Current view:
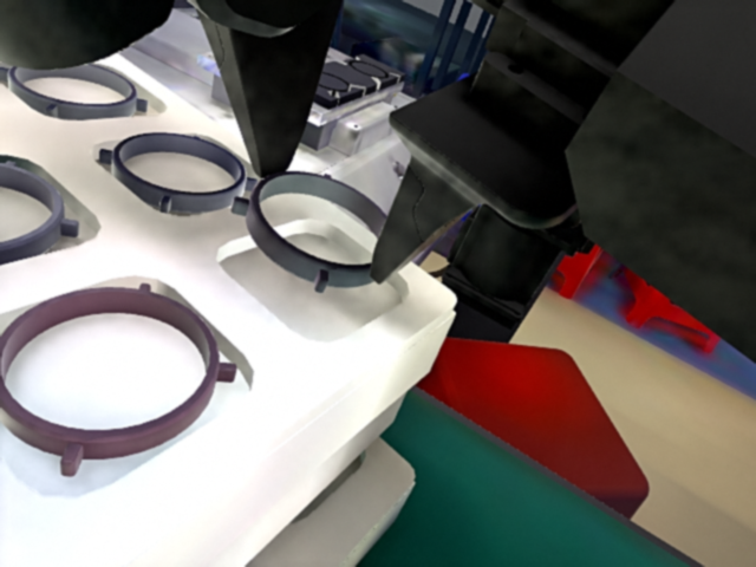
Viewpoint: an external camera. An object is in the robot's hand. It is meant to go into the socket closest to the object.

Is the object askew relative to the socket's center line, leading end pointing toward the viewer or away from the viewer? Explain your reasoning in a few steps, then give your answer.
Leading end at [320, 235]
10 mm back along its center line: [331, 209]
If it were straight, that would be at [328, 207]
The difference has a component of 0.8 px toward the viewer
At about 1.66 px/mm, that's 0.8 / 1.66 = 0.5 mm
Its back end leans asin(0.5 / 10) = 3° that way, so its leading end points away from the viewer
So: Away
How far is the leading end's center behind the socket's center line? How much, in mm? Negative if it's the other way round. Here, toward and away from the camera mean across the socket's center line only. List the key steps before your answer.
Leading end at [320, 235], socket at [317, 272]
Gap along the axis ≈ 13.2 mm
Pushed straight in, it lands at [310, 268]
Its miss has a component of 1.5 px away from the viewer
Scale that way ≈ 1.83 px/mm
Offset = 1.5 / 1.83 = 0.8 mm
So: 0.8
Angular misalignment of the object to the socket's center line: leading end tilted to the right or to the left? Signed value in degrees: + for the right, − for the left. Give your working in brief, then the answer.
Leading end at [320, 235]
10 mm back along its center line: [331, 209]
If it were straight, that would be at [328, 207]
The difference has a component of 3.2 px to the right
At about 3.41 px/mm, that's 3.2 / 3.41 = 0.9 mm
Its back end leans asin(0.9 / 10) = 5° that way, so its leading end points to the left
So: -5
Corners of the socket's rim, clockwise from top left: [199, 250], [318, 213], [423, 291], [317, 355]
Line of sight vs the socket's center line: 54°
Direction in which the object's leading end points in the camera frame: [-0.39, 0.70, 0.60]
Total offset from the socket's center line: 2.7 mm
